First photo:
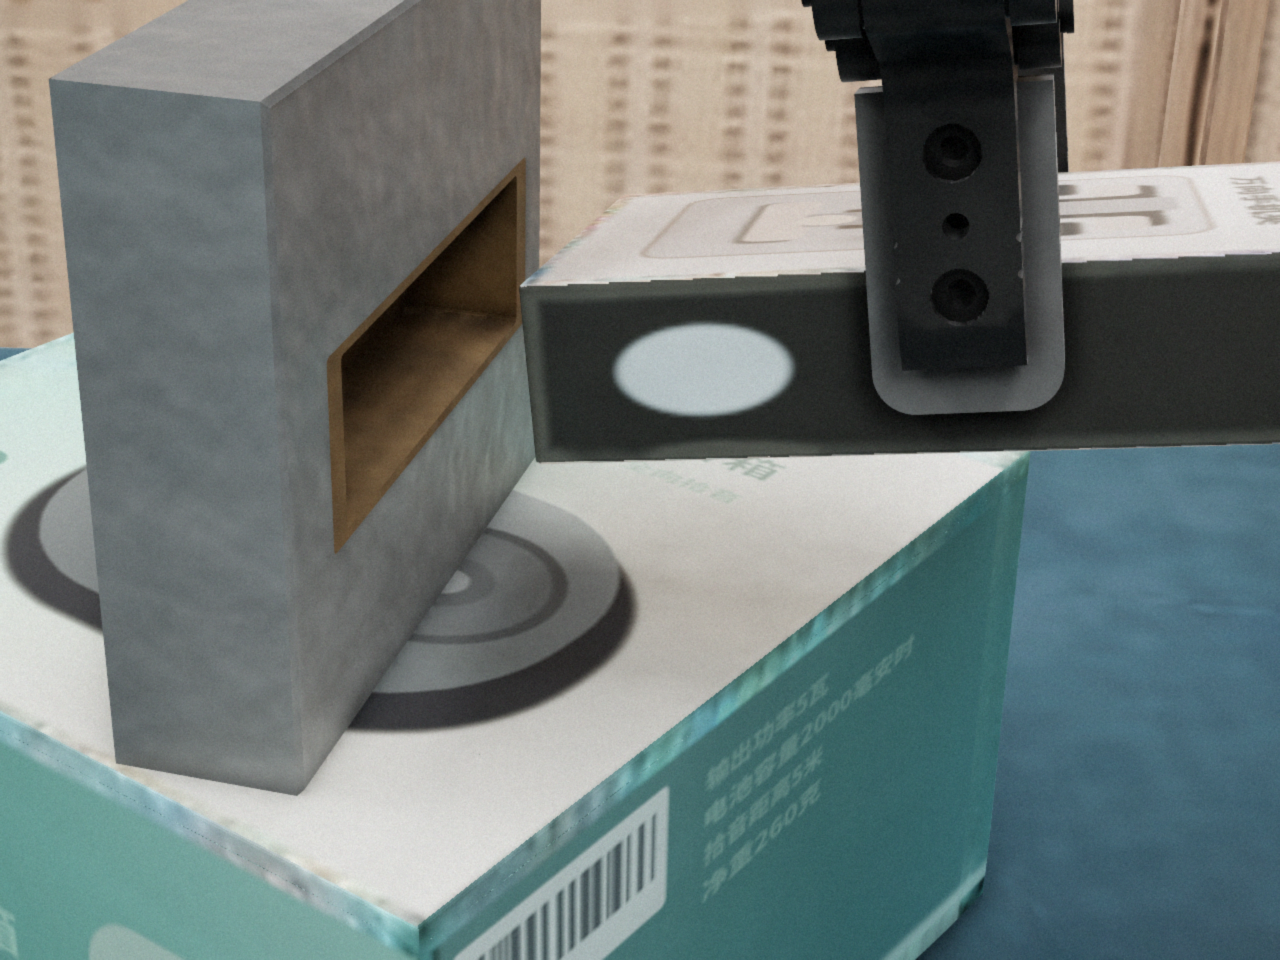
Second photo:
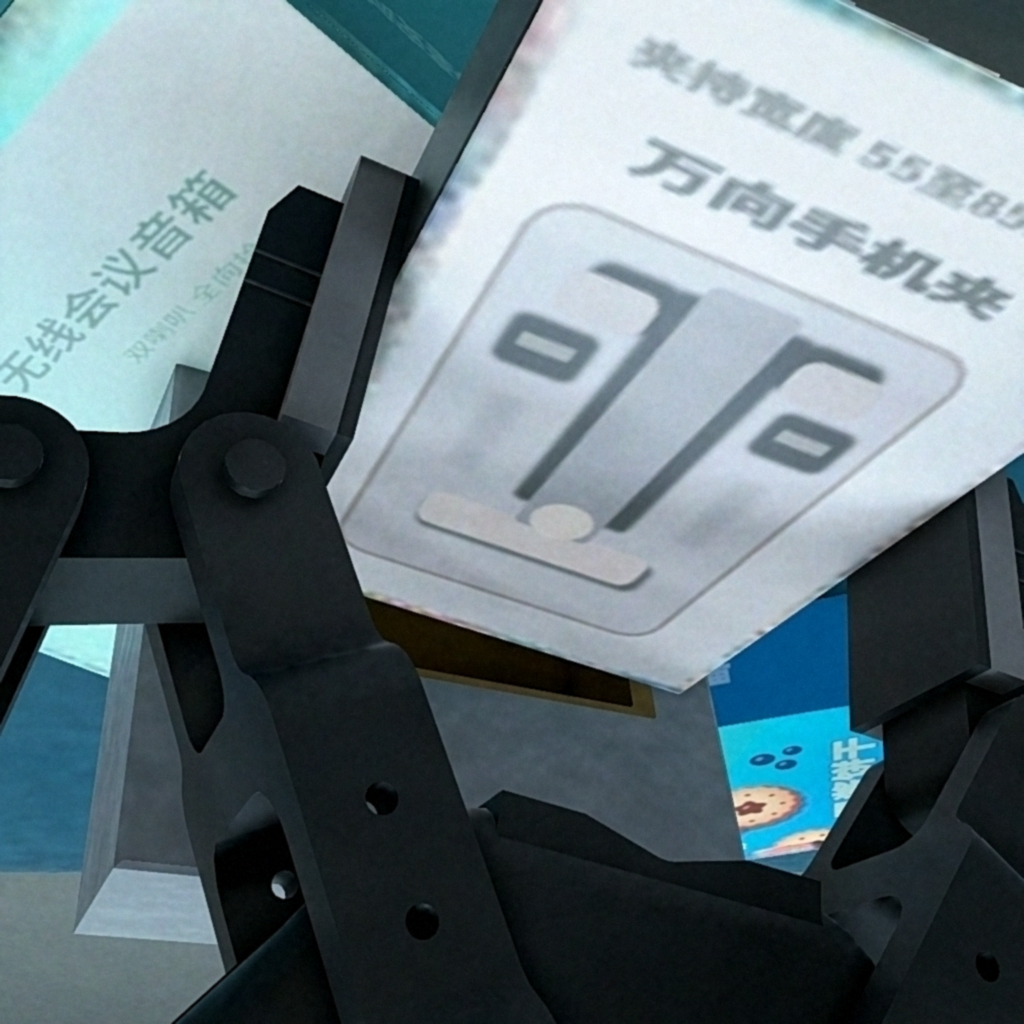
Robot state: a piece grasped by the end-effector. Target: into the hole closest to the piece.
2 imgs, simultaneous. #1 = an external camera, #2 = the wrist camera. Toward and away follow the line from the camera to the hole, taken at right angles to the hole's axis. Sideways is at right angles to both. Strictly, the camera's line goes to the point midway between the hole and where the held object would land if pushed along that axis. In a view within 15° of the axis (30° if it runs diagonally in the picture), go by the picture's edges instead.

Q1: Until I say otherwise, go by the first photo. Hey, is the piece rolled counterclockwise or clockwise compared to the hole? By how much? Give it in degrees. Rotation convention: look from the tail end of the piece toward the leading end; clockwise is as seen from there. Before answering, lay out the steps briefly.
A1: Across its leading end, its midline runs from (575, 234) to (589, 396)
Matched to the hole, that would run from (572, 237) to (592, 392)
So it's rolled about 10° clockwise
Final answer: 10° clockwise

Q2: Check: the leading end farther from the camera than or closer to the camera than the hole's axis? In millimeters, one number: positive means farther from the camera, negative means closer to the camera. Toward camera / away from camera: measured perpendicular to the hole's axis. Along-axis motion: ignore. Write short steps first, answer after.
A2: The first photo: leading end at (582, 316), hole at (439, 337)
The second photo: leading end at (484, 567), hole at (444, 611)
Let g be the gap along the axis, d the offset away from the first photo's camera, and s the offset downward in the first photo
s ≈ -5.4 mm
In the first photo it looks 19.2 mm out along the axis: 0.95 g + 0.31 d = 19.2
In the second photo it looks 0.4 mm across the axis (right is positive): -0.98 d - 0.18 s = 0.4
Solving: g = 20.0 mm, d = 0.6 mm
Final answer: 0.6

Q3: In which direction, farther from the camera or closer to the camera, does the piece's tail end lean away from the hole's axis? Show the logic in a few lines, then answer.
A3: If it were straight, the piece would be seen about 76° from end-on
It's seen about 78° from end-on
Its tail end leans 78 - 76 = 2° farther from the camera, so its leading end points closer to the camera
Final answer: Farther

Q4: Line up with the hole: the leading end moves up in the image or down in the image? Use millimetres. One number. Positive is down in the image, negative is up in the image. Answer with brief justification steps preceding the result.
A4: Leading end at (582, 316), hole at (439, 337)
Gap along the axis ≈ 20.1 mm
Pushed straight in, it lands at (445, 299)
Its miss has a component of 38.4 px up in the image
Scale that way ≈ 7.13 px/mm
Offset = 38.4 / 7.13 = 5.4 mm
Final answer: 5.4

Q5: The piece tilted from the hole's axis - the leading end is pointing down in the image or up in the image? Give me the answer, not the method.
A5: Down

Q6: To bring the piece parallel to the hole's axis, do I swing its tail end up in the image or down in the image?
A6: Down
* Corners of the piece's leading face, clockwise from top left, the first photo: (516, 284), (621, 194), (633, 341), (534, 466)
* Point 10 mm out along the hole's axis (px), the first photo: (507, 345)
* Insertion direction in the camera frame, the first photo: [-0.97, -0.14, 0.21]
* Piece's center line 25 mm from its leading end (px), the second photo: (547, 488)
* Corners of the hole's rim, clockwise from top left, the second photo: (241, 509), (615, 593), (633, 707), (232, 634)
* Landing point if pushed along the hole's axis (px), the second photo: (431, 632)

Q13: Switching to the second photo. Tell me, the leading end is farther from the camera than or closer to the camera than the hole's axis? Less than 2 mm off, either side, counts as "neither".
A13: Closer

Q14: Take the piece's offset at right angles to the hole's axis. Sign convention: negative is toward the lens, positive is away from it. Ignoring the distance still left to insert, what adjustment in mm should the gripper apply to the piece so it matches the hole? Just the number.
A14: 5.4
